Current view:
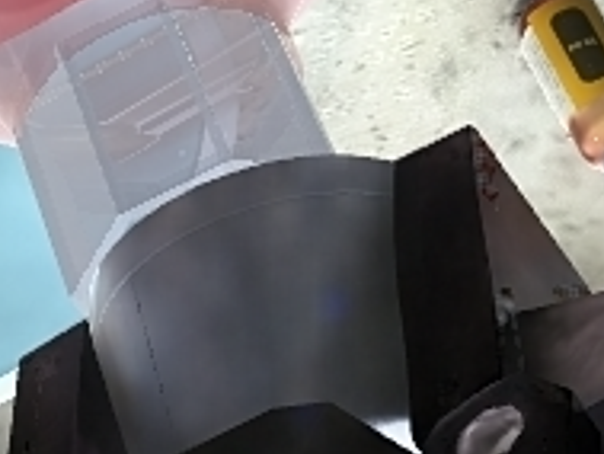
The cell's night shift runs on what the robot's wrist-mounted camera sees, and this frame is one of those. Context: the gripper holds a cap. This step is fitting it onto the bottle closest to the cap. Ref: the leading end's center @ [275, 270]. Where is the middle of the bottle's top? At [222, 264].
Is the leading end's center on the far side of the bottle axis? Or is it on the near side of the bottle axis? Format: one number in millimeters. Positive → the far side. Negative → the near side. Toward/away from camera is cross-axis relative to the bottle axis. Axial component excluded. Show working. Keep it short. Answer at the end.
Leading end at [275, 270], bottle at [222, 264]
Gap along the axis ≈ 4.7 mm
Pushed straight on, it lands at [258, 228]
Its miss has a component of 19.5 px to the near side
Scale that way ≈ 6.82 px/mm
Offset = 19.5 / 6.82 = 2.9 mm
=> -2.9
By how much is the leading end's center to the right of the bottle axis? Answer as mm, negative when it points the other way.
4.0
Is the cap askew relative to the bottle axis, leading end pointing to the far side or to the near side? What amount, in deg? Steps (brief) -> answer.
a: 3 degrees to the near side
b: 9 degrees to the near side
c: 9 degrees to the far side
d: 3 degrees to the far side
Leading end at [275, 270]
10 mm back along its center line: [303, 371]
If it were straight, that would be at [314, 364]
The difference has a component of 3.2 px to the far side
At about 6.71 px/mm, that's 3.2 / 6.71 = 0.5 mm
Its back end leans asin(0.5 / 10) = 3° that way, so its leading end points to the near side
=> a
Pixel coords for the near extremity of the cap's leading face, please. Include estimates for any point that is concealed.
[234, 167]
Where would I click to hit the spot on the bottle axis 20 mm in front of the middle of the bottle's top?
[297, 453]
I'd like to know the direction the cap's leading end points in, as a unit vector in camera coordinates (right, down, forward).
[-0.22, -0.71, 0.67]
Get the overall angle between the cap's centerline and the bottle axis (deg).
7 degrees
